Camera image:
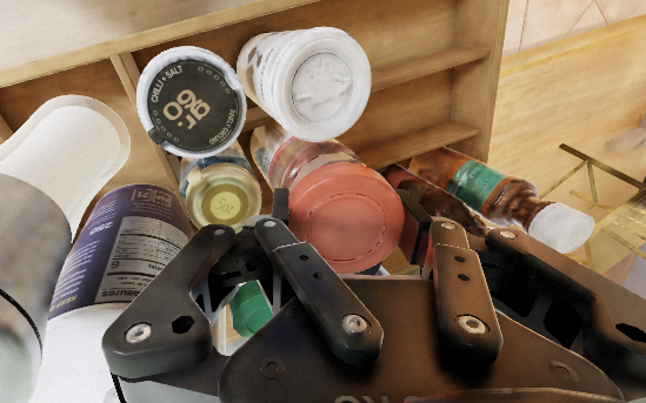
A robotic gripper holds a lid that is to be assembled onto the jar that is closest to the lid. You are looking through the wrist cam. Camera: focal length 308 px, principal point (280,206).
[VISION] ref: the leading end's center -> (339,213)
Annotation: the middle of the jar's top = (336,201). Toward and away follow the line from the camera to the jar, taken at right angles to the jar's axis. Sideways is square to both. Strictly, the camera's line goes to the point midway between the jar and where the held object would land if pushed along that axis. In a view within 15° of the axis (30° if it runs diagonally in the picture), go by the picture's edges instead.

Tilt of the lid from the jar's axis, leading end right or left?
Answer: right

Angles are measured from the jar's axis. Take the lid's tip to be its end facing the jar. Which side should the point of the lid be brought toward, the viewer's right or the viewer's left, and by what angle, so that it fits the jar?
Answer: The viewer's left, 11°

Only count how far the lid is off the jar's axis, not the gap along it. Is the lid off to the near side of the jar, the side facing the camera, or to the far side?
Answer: near

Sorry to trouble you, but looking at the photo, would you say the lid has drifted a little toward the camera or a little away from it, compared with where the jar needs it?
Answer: toward

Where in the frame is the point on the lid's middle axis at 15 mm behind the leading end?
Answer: (345,230)

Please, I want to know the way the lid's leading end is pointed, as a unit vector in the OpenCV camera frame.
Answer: [0.00, -0.48, 0.88]

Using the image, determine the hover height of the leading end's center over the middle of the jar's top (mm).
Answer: 14.2 mm

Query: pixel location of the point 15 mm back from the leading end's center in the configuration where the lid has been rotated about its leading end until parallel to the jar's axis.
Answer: (353,229)

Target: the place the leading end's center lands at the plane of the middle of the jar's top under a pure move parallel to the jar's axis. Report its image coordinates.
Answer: (328,201)
